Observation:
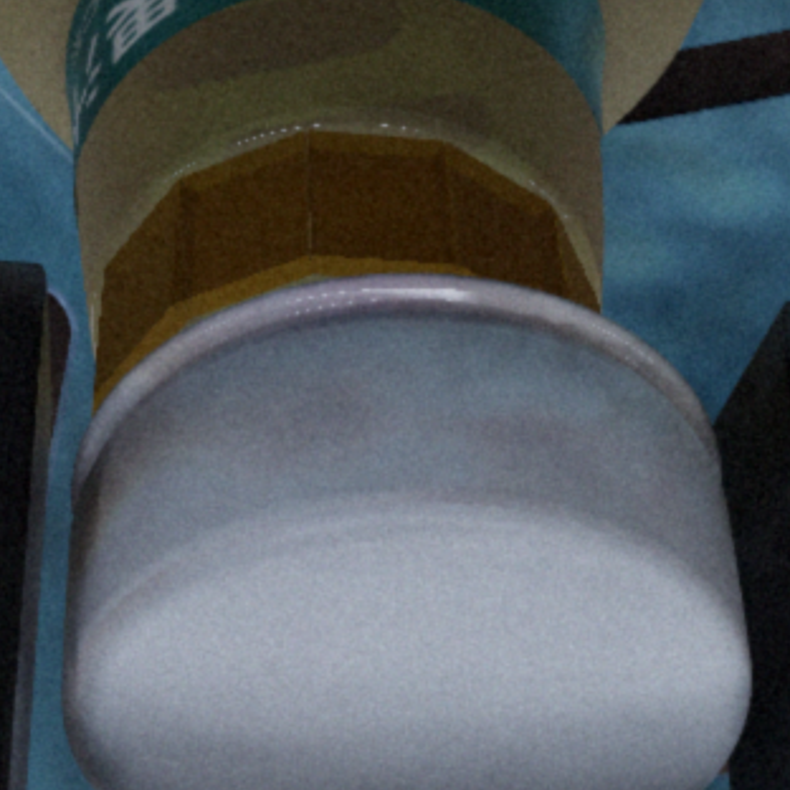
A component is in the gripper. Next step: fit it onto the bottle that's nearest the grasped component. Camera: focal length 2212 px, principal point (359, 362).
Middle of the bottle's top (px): (352, 464)
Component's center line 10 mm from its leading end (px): (403, 632)
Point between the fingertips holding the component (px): (400, 294)
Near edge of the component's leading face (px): (385, 266)
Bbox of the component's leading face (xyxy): [71, 267, 719, 686]
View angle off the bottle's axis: 43°
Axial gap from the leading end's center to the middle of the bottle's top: 0.003 m
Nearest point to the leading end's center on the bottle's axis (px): (354, 501)
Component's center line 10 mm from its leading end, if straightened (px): (404, 620)
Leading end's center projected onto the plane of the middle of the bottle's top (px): (393, 462)

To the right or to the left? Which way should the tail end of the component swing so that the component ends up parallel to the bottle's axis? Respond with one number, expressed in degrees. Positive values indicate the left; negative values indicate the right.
-1

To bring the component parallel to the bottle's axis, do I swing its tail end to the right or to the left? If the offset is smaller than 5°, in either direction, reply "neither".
neither

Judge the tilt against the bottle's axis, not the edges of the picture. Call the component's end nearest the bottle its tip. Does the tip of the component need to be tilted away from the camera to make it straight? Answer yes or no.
yes

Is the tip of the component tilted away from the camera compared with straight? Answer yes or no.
no

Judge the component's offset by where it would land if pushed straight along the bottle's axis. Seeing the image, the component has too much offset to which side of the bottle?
The right

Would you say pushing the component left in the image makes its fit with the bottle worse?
No
